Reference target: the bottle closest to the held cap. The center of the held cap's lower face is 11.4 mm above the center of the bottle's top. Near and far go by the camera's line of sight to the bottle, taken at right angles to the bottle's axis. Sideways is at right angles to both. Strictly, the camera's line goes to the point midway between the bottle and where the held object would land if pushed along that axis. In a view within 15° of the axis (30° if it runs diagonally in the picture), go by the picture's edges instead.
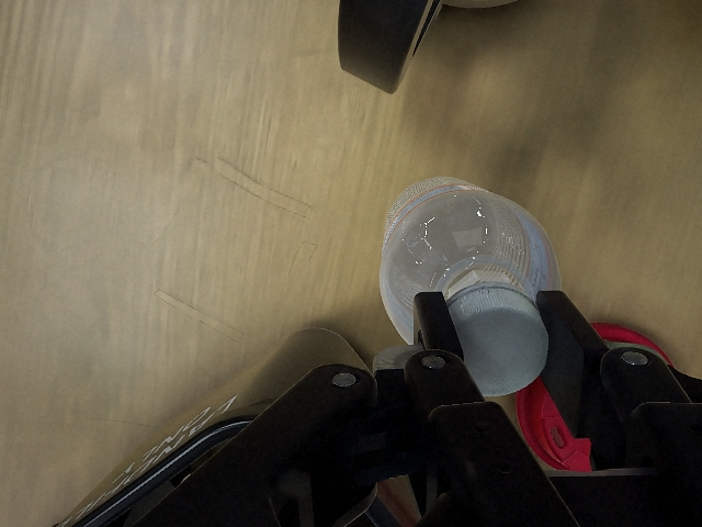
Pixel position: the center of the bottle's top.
[488, 314]

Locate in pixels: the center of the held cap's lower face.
[486, 328]

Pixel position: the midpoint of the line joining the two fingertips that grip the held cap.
[486, 324]

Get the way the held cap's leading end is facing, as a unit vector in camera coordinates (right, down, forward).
[0.01, -0.43, 0.90]

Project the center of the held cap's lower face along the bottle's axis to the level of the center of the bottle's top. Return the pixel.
[481, 317]

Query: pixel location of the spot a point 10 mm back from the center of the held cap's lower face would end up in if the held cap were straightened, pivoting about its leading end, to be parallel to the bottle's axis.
[492, 339]

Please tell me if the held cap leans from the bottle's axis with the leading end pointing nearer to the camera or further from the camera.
Nearer

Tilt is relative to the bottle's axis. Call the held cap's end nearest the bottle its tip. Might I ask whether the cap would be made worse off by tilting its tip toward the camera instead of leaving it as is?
Yes

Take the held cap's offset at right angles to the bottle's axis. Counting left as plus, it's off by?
2 mm
